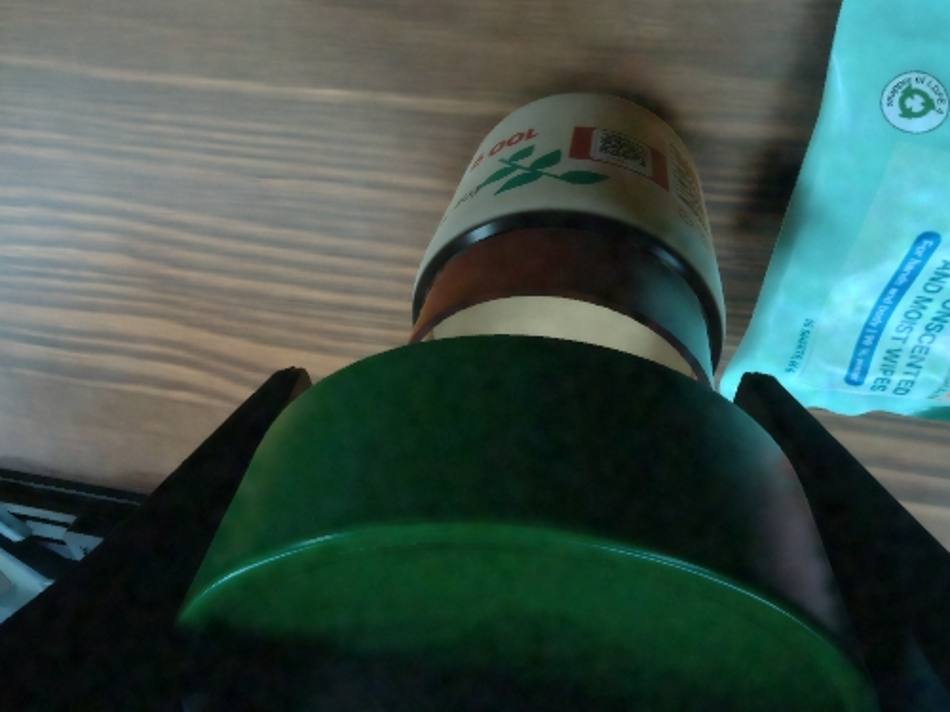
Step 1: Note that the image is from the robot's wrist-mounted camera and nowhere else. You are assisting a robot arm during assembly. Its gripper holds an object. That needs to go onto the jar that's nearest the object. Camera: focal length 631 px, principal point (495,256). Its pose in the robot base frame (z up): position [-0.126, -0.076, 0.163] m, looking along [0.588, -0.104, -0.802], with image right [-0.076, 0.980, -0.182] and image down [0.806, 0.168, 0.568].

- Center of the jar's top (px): (549,413)
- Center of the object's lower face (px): (518,548)
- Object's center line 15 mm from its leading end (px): (510,682)
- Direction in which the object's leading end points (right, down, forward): [0.09, -0.52, 0.85]
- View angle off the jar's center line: 49 degrees
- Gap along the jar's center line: 37.1 mm
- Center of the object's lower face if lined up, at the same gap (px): (519,618)
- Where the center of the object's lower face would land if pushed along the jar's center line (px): (552,344)
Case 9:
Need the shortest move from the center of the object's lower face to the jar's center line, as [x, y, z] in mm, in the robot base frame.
[17.4, 1.8, 0.0]
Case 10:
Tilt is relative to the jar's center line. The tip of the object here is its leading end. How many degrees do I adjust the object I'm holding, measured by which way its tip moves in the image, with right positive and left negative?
5°
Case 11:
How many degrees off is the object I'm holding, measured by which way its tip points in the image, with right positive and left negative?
-5°
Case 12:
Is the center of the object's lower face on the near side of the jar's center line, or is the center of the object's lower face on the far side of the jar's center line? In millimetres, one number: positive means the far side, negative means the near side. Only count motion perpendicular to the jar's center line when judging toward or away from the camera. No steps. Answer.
-17.5
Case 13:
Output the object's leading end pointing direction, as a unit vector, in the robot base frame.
[0.07, -0.09, -0.99]
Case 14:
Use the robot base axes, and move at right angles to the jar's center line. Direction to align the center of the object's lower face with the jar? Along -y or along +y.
+y
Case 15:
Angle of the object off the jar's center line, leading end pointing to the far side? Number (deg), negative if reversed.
4
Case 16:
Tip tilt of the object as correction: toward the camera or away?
As correction, the tip should be tilted 4° toward the camera.
